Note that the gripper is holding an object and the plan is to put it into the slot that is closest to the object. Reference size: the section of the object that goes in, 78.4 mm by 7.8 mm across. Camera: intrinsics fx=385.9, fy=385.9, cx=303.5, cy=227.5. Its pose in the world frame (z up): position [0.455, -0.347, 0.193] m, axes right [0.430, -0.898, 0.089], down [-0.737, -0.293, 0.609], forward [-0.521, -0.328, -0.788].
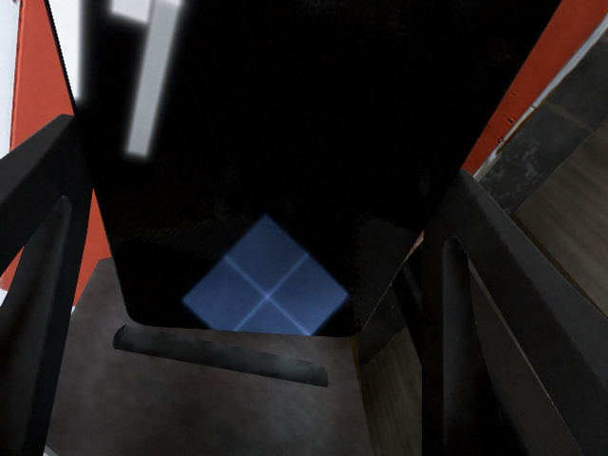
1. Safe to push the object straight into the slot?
No. Tilt the object's rear end 10° to the right and 15° away from the viewer, pivoting on its leading end. Move the object 2.0 mm toward the viewer. Then guide it straight in.
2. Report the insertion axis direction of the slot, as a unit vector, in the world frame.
[-1.00, 0.00, 0.00]
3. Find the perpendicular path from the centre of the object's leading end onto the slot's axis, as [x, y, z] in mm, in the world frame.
[0.0, 0.5, 1.9]
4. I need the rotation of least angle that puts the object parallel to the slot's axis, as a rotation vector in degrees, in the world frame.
[0, 10, -15]
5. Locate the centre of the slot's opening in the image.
(231, 357)
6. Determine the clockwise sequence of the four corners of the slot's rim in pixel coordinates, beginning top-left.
(119, 323), (326, 365), (329, 388), (109, 348)
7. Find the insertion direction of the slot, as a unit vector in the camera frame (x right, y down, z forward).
[-0.43, 0.74, 0.52]
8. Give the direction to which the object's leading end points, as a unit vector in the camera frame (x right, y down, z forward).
[-0.19, 0.68, 0.71]
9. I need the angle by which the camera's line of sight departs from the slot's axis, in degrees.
38°
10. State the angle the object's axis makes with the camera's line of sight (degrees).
29°
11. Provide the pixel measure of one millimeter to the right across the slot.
2.7
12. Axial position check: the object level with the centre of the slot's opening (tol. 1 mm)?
no
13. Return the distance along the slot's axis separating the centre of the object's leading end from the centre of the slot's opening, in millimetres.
17.5 mm
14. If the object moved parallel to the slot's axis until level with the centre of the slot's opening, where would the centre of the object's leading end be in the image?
(232, 353)
